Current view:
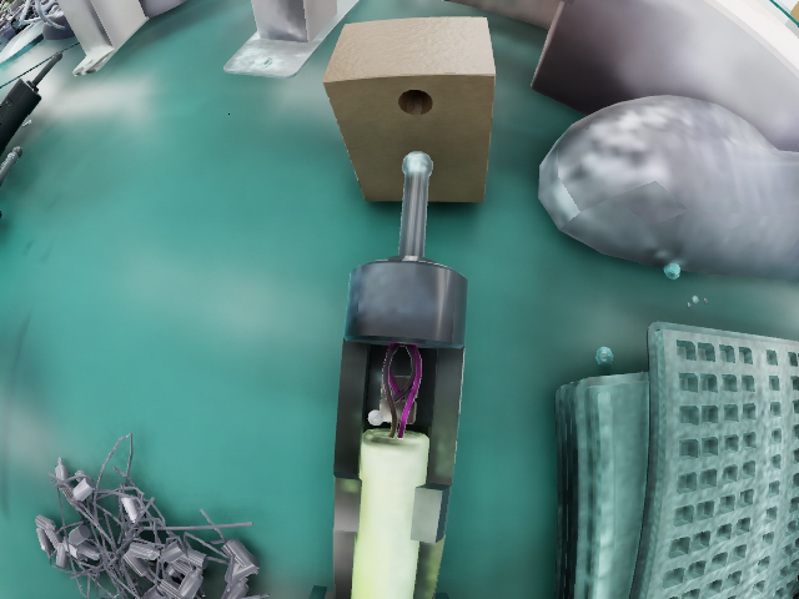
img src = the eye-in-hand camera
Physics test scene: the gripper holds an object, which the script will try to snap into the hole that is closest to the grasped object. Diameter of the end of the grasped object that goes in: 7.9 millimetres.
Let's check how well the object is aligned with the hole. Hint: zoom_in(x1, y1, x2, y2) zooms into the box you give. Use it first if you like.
zoom_in(250, 40, 490, 280)
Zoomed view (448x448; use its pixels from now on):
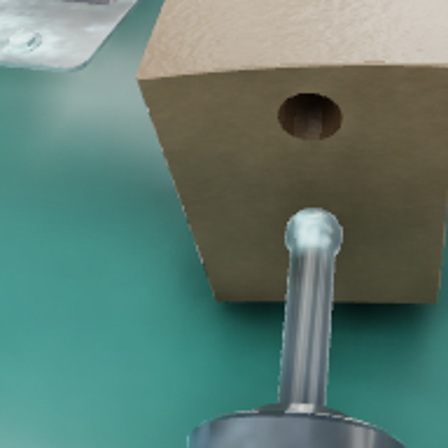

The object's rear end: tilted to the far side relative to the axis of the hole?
Yes

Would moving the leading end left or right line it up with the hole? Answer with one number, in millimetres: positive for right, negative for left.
-1.9

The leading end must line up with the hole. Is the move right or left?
Left

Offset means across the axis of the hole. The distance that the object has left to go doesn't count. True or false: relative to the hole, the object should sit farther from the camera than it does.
False
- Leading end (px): (315, 212)
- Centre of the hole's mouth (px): (310, 117)
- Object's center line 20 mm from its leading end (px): (305, 346)
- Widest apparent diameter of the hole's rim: 66 px
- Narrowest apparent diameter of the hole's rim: 47 px
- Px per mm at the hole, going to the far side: 5.1
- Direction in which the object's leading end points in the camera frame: [0.08, -0.98, 0.18]
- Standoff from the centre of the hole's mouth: 15.2 mm
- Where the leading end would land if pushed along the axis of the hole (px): (321, 140)
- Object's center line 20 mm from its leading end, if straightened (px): (305, 334)
